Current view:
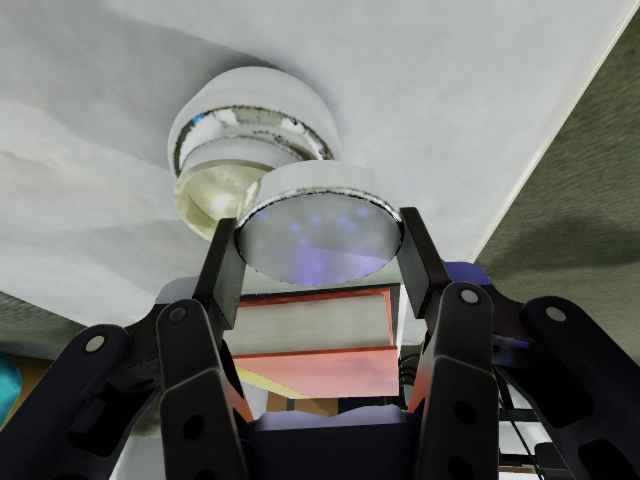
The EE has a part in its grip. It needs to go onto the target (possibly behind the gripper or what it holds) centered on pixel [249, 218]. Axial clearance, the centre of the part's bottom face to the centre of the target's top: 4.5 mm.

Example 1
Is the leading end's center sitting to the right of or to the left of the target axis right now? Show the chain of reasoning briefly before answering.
Leading end at (318, 222), target at (249, 218)
Gap along the axis ≈ 4.5 mm
Pushed straight on, it lands at (319, 214)
Its miss has a component of 68.1 px to the right
Scale that way ≈ 2.4 px/mm
Offset = 68.1 / 2.4 = 28.4 mm
Answer: right

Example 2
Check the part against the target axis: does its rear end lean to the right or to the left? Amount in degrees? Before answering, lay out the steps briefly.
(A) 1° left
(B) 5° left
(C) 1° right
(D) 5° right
Leading end at (318, 222)
10 mm back along its center line: (319, 243)
If it were straight, that would be at (317, 243)
The difference has a component of 2.0 px to the right
At about 2.58 px/mm, that's 2.0 / 2.58 = 0.8 mm
Its rear end leans asin(0.8 / 10) = 5° that way, so its leading end points to the left
Answer: D

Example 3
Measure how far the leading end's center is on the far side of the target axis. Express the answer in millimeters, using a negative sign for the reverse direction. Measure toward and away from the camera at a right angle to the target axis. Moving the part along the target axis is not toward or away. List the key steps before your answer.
Leading end at (318, 222), target at (249, 218)
Gap along the axis ≈ 4.5 mm
Pushed straight on, it lands at (319, 214)
Its miss has a component of 14.6 px nearer to the camera
Scale that way ≈ 1.51 px/mm
Offset = 14.6 / 1.51 = 9.7 mm
Answer: -9.7

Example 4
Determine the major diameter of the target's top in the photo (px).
150

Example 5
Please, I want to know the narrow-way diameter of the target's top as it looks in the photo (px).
90

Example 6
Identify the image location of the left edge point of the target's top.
(173, 207)

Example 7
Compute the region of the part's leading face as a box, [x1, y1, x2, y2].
[238, 159, 398, 262]

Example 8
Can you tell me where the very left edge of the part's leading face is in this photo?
(237, 215)

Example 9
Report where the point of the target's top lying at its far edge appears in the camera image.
(250, 255)

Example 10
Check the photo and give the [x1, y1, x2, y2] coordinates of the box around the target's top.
[173, 160, 320, 256]

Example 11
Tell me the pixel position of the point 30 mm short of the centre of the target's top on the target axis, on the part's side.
(234, 281)
